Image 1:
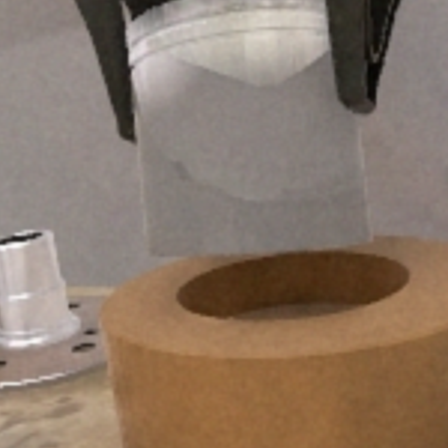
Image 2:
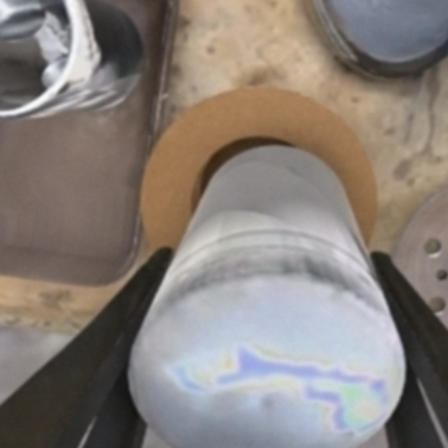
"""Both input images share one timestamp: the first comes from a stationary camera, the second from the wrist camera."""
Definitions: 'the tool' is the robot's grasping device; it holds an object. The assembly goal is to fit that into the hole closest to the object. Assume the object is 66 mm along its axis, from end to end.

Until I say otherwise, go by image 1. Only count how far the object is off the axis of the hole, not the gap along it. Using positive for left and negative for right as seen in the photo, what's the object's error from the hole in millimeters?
+6.6 mm
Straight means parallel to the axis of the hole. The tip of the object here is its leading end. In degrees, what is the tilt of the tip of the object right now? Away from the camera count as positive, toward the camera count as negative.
-11°
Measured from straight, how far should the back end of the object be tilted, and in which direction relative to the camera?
11°, toward the camera
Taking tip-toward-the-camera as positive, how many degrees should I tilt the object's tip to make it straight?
-11 degrees
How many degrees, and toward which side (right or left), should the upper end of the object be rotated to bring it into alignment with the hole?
3° to the left
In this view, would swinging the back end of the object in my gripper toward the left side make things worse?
No
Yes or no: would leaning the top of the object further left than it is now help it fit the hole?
yes
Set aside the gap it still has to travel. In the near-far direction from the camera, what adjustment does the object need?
Move it nearer the camera.
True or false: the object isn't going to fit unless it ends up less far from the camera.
True
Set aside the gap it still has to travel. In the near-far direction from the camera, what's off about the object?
It's too far from the camera.
